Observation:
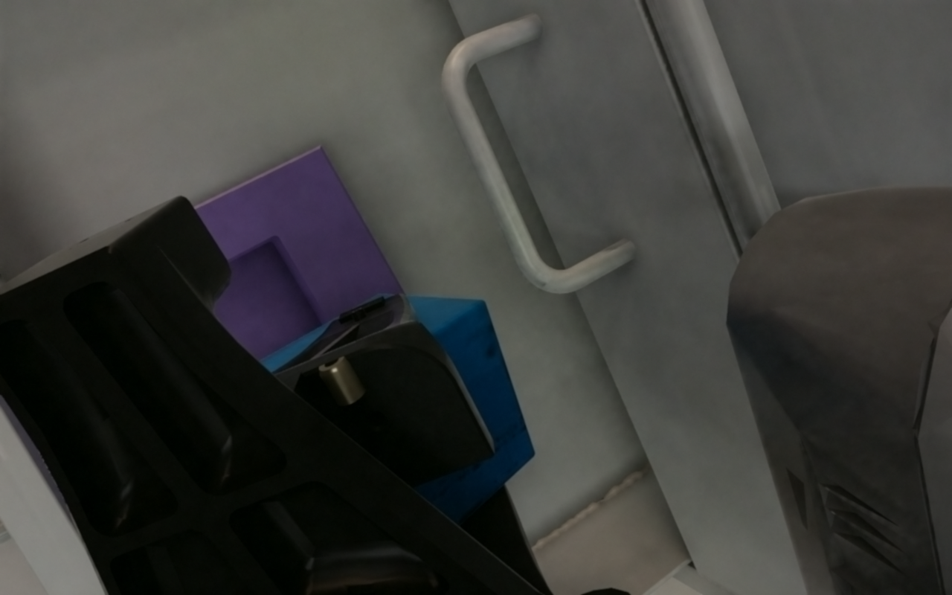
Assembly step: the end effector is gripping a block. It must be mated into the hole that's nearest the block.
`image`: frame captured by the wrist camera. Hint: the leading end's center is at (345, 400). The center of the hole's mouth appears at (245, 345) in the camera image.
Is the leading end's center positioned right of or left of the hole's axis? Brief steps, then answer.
Leading end at (345, 400), hole at (245, 345)
Gap along the axis ≈ 18.0 mm
Pushed straight in, it lands at (335, 393)
Its miss has a component of 89.4 px right
Scale that way ≈ 3.3 px/mm
Offset = 89.4 / 3.3 = 27.1 mm
=> right
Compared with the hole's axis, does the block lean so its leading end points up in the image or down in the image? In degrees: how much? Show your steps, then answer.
Leading end at (345, 400)
10 mm back along its center line: (363, 405)
If it were straight, that would be at (352, 405)
The difference has a component of 1.6 px down in the image
At about 3.54 px/mm, that's 1.6 / 3.54 = 0.5 mm
Its back end leans asin(0.5 / 10) = 3° that way, so its leading end points up in the image
=> up, 3°
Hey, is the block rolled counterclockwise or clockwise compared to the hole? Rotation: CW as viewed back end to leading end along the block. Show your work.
Across its leading end, its midline runs from (275, 446) to (405, 360)
Matched to the hole, that would run from (278, 452) to (403, 355)
So it's rolled about 5° clockwise
=> clockwise
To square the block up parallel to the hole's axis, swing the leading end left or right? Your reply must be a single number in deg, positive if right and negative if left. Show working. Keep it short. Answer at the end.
Leading end at (345, 400)
10 mm back along its center line: (363, 405)
If it were straight, that would be at (352, 405)
The difference has a component of 12.2 px right
At about 3.52 px/mm, that's 12.2 / 3.52 = 3.5 mm
Its back end leans asin(3.5 / 10) = 20° that way, so its leading end points left
=> 20
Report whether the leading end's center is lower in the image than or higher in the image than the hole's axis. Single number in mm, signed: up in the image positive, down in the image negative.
-15.7
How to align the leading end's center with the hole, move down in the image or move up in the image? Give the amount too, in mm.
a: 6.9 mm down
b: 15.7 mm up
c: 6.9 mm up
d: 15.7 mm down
b
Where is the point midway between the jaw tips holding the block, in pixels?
(422, 398)
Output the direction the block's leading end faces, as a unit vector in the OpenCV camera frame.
[-0.67, -0.04, 0.74]
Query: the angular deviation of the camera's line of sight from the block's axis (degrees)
32°
